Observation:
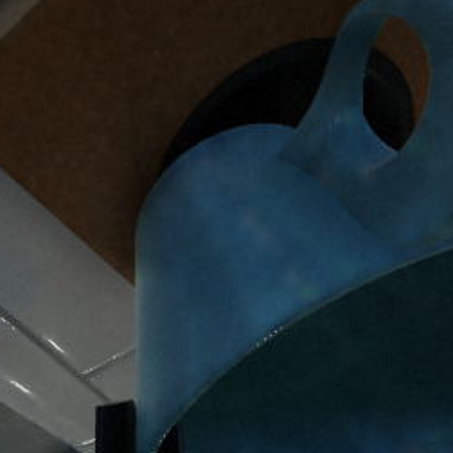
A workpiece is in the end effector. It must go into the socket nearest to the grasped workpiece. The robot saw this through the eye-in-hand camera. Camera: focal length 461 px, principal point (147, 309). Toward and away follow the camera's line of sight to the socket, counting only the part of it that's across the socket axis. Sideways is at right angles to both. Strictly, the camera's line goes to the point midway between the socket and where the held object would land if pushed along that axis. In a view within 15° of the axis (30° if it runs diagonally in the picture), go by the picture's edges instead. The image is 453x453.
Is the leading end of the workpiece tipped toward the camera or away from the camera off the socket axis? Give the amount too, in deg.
toward, 0.9 deg
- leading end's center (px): (232, 221)
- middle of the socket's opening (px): (284, 190)
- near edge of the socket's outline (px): (222, 101)
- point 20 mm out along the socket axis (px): (318, 228)
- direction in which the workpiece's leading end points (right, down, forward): [-0.26, -0.69, 0.68]
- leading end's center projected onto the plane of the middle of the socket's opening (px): (230, 219)
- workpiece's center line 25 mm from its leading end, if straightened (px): (267, 273)
